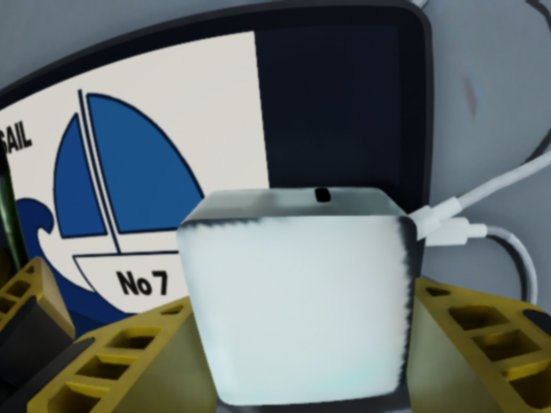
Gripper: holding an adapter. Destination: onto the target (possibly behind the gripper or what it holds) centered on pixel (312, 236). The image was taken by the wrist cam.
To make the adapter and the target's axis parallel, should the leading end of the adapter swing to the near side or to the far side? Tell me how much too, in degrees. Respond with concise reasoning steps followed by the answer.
If it were straight, the adapter would be seen about 33° from end-on
It's seen about 29° from end-on
Its back end leans 33 - 29 = 4° to the near side, so its leading end points to the far side
So: 4 deg to the near side
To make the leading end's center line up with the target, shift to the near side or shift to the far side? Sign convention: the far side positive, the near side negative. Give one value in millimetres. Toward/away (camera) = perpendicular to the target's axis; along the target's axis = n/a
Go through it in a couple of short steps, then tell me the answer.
Leading end at (304, 276), target at (312, 236)
Gap along the axis ≈ 25.4 mm
Pushed straight on, it lands at (304, 237)
Its miss has a component of 1.4 px to the far side
Scale that way ≈ 2.48 px/mm
Offset = 1.4 / 2.48 = 0.6 mm
So: -0.6
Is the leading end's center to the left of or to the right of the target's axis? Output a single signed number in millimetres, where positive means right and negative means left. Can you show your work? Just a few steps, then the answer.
Leading end at (304, 276), target at (312, 236)
Gap along the axis ≈ 25.4 mm
Pushed straight on, it lands at (304, 237)
Its miss has a component of 7.4 px left
Scale that way ≈ 2.77 px/mm
Offset = 7.4 / 2.77 = 2.7 mm
So: -2.7
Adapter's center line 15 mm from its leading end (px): (306, 305)
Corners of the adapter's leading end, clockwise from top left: (200, 192), (393, 178), (384, 340), (233, 351)
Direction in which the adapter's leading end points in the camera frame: [-0.01, -0.40, 0.91]
